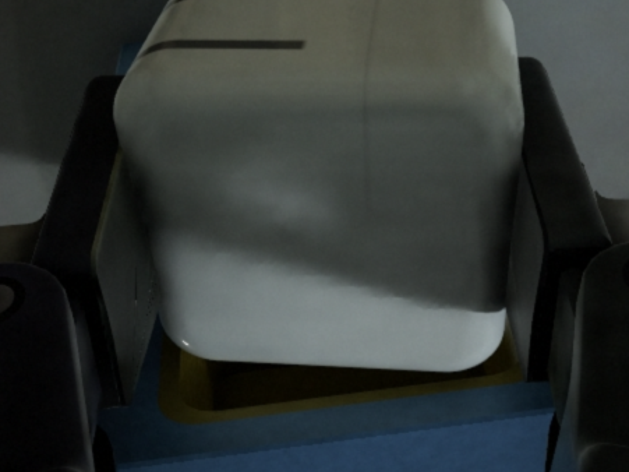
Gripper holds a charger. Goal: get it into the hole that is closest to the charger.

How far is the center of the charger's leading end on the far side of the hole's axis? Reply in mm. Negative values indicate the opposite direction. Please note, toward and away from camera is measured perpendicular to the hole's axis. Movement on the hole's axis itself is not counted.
-2

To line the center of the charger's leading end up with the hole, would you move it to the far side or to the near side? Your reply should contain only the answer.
far side

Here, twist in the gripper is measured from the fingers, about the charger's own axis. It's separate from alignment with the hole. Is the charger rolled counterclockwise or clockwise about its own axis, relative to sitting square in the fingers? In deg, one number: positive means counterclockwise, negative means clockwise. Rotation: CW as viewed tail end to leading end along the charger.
-8

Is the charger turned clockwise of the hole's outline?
Yes.

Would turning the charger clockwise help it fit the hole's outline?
No.

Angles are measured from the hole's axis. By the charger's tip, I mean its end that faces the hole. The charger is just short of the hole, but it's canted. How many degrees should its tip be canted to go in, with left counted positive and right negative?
-2°

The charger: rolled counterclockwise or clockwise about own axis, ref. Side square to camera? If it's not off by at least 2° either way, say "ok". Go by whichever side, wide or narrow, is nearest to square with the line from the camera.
clockwise

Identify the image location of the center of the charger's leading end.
[338, 304]

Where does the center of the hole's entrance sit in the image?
[342, 311]

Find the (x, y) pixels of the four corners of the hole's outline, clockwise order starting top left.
[185, 263], [478, 226], [530, 370], [177, 416]

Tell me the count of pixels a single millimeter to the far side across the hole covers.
4.8

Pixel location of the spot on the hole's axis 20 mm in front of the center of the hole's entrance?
[330, 204]

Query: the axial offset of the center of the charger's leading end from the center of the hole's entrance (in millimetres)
3

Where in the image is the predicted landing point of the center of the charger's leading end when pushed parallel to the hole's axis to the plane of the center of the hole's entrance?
[340, 320]
